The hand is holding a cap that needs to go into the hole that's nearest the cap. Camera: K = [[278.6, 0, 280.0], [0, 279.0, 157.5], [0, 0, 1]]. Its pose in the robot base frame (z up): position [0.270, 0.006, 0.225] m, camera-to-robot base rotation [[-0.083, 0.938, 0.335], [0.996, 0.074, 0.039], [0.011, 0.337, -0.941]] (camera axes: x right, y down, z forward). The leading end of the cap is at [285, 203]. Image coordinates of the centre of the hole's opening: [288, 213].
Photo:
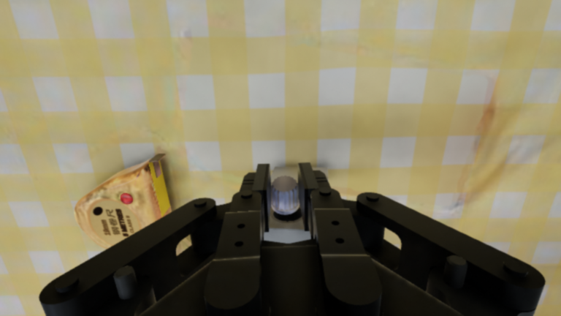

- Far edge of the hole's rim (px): [287, 205]
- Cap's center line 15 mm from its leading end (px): [284, 185]
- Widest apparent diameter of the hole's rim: 30 px
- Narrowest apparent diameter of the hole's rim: 16 px
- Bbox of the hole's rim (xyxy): [273, 205, 303, 221]
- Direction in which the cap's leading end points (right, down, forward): [0.03, 0.80, 0.60]
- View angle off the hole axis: 59°
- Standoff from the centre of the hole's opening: 6 mm
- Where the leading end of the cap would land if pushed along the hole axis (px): [285, 213]
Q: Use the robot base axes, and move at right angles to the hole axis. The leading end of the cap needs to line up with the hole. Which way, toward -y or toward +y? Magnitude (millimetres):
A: +y, 1 mm
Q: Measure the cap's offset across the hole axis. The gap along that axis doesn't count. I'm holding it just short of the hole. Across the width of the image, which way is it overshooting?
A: To the left.
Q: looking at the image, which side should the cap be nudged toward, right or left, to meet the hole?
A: right
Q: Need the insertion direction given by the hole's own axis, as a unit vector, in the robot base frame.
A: [0.99, 0.12, 0.00]
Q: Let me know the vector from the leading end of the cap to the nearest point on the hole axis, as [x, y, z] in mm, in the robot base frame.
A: [-0.2, 1.5, -0.1]
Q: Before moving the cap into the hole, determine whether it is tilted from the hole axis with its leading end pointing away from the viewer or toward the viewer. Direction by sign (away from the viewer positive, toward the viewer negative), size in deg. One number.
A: +17
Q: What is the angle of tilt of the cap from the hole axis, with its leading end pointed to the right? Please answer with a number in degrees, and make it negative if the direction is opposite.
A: 0
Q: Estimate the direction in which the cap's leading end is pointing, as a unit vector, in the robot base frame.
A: [0.95, 0.12, -0.30]
